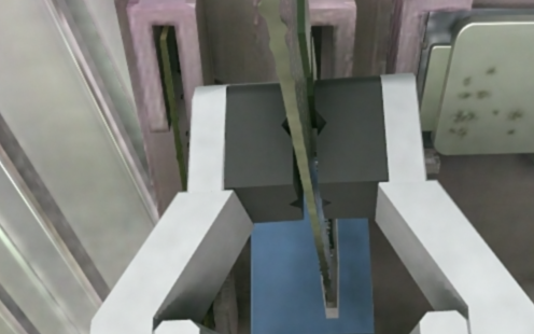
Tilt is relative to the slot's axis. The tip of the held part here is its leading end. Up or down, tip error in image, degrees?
Down 8°
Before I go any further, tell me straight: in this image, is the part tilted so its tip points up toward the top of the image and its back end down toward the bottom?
No
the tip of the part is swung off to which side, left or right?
right
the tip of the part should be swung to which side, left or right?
left
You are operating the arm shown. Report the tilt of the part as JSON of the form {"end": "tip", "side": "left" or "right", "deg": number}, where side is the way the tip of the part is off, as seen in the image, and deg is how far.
{"end": "tip", "side": "right", "deg": 7}
